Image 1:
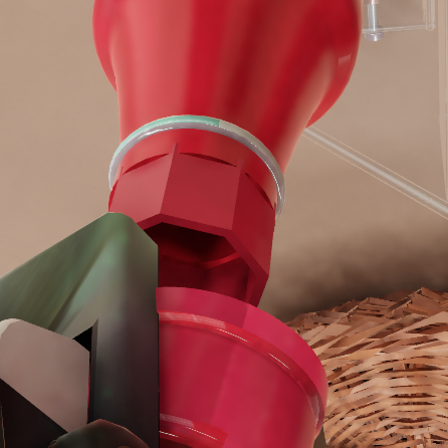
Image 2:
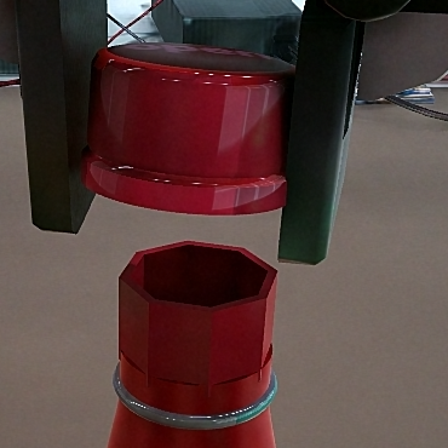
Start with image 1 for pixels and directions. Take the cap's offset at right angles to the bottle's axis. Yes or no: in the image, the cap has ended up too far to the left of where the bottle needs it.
No
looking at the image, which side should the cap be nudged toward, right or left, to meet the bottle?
left
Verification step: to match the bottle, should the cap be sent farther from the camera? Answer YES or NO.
YES
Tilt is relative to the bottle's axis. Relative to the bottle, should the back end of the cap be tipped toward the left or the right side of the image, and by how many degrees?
Toward the right side, 8 degrees
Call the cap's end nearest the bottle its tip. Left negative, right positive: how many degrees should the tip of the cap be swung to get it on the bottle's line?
-8°
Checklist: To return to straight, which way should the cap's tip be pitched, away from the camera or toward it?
The tip should be pitched 4° away from the camera.
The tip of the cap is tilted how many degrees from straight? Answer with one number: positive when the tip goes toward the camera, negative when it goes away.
+4°
